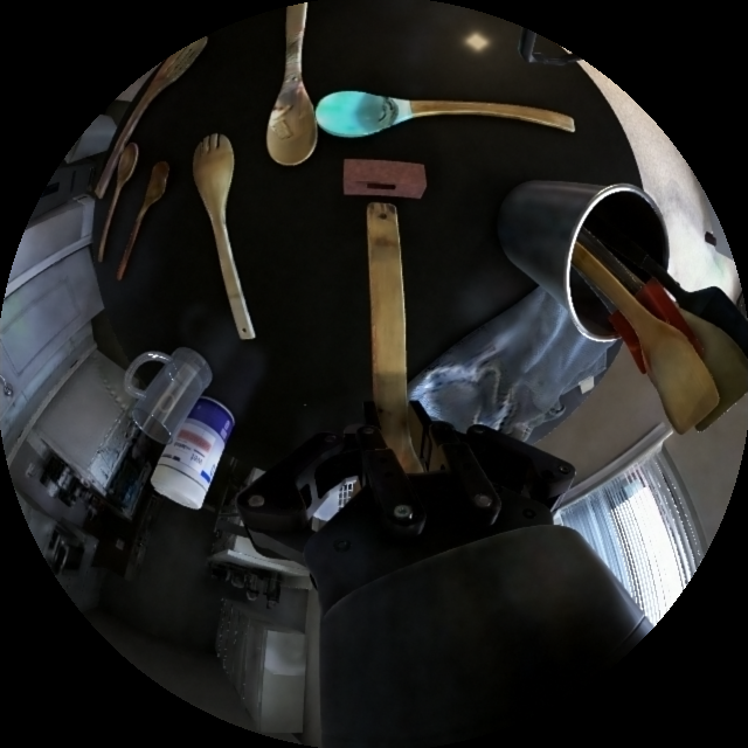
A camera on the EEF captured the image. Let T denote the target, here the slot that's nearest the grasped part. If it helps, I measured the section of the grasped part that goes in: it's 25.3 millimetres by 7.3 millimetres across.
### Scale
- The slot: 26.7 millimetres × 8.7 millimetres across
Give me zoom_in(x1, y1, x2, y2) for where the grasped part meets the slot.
zoom_in(300, 160, 460, 320)
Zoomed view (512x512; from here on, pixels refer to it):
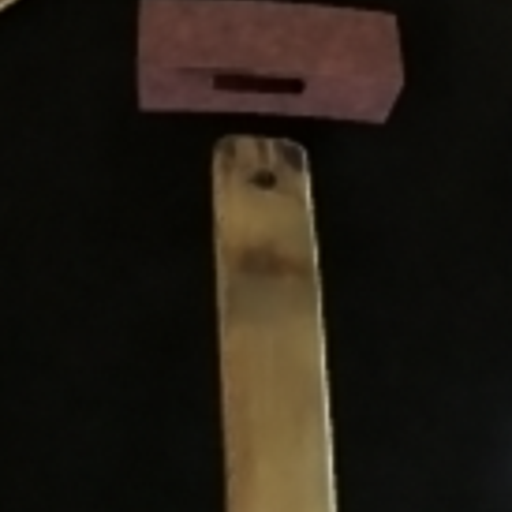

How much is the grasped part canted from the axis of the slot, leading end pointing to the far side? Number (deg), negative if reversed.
14
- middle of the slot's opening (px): (258, 84)
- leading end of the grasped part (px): (259, 142)
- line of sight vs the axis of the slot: 54 degrees
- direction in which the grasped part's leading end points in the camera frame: [-0.02, -0.99, 0.15]
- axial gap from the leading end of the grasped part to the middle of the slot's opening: 20.5 mm
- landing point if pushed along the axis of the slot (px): (257, 84)
